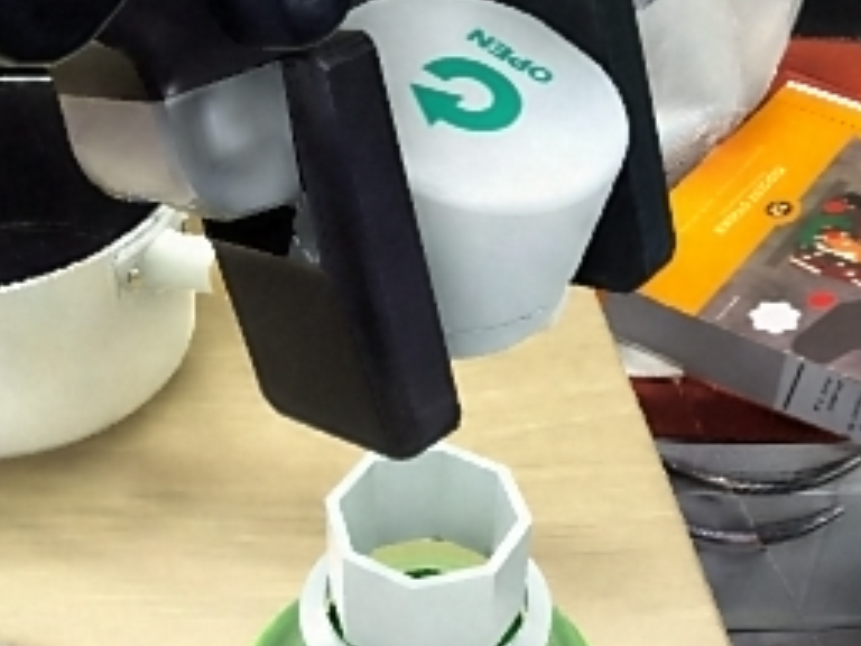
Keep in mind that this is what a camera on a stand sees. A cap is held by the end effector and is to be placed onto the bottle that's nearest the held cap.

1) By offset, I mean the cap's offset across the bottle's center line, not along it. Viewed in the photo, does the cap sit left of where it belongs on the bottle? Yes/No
Yes
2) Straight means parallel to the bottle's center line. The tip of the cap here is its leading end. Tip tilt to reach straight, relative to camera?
12° toward the camera.
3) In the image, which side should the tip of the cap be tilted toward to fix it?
Right
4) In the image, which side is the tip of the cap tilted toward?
Left
